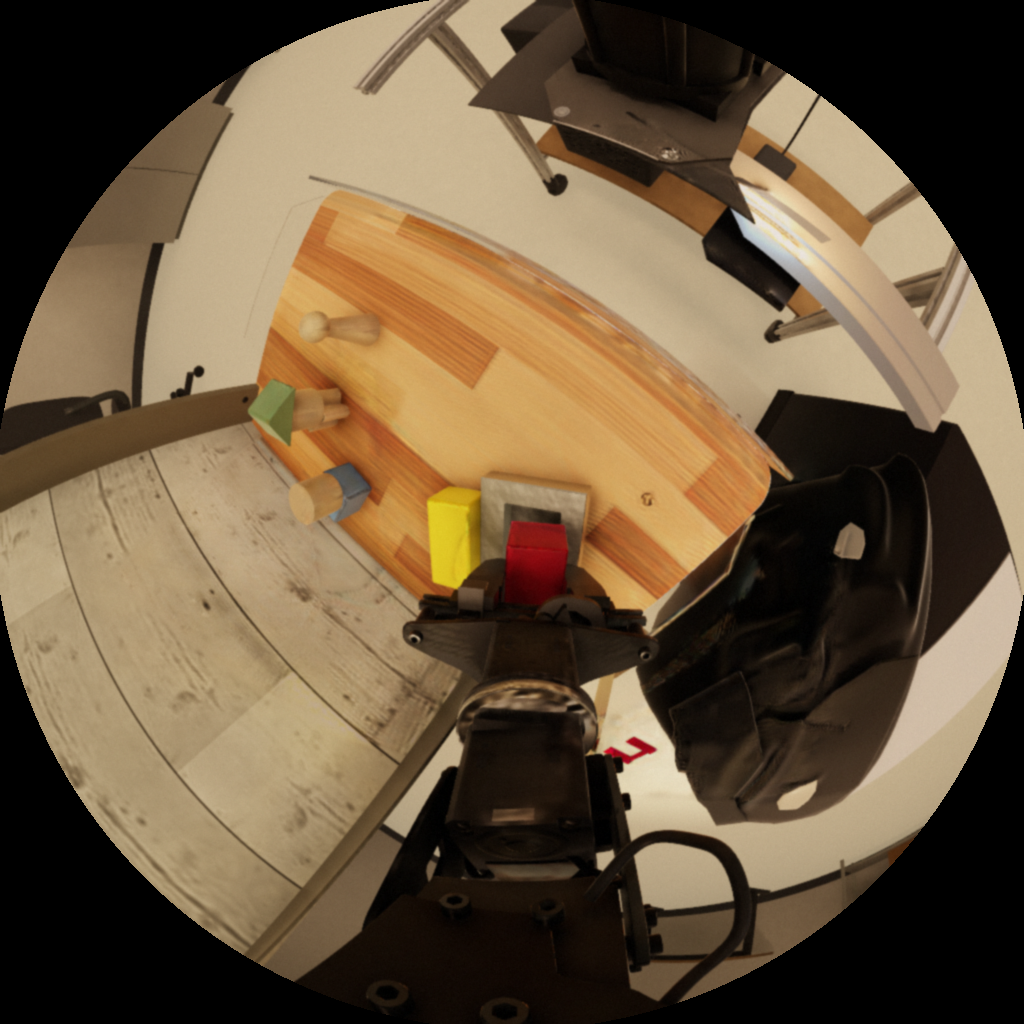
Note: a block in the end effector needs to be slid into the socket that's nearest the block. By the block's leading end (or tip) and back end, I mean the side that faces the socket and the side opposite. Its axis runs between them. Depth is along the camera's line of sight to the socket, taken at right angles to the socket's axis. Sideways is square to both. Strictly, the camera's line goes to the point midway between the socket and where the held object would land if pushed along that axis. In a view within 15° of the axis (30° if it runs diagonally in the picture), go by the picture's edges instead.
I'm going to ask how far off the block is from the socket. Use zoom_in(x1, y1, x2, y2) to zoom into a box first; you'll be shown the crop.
zoom_in(450, 480, 640, 670)
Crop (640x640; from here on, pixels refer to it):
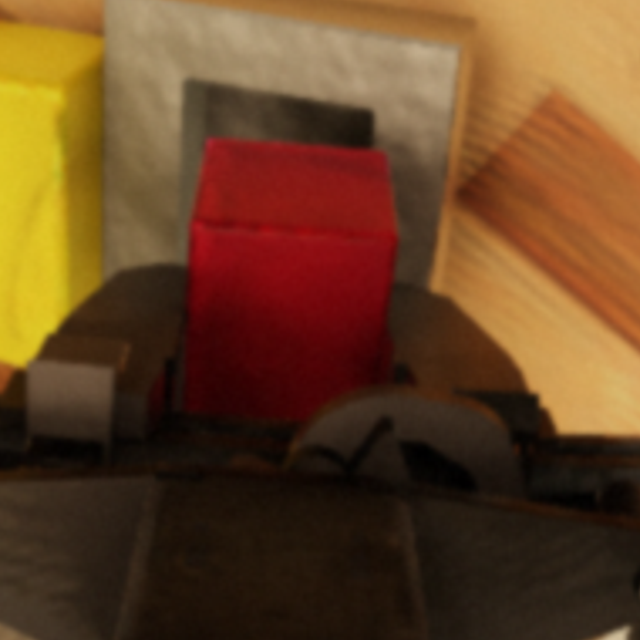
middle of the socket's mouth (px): (265,264)
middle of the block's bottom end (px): (282,305)
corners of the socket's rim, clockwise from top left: (183,76), (375,110), (339,433), (172,392)
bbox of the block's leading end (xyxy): [190, 134, 388, 451]
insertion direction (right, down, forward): [0.35, -0.34, 0.87]
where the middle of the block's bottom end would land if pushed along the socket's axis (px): (298,279)
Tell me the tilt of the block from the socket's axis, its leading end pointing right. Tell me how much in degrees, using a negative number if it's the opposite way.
-14
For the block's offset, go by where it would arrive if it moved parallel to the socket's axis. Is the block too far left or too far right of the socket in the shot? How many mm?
Right, 6.4 mm
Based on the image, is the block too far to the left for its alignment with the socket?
No
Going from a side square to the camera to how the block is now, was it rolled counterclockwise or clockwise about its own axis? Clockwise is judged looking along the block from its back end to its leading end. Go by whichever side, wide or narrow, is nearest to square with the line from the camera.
clockwise
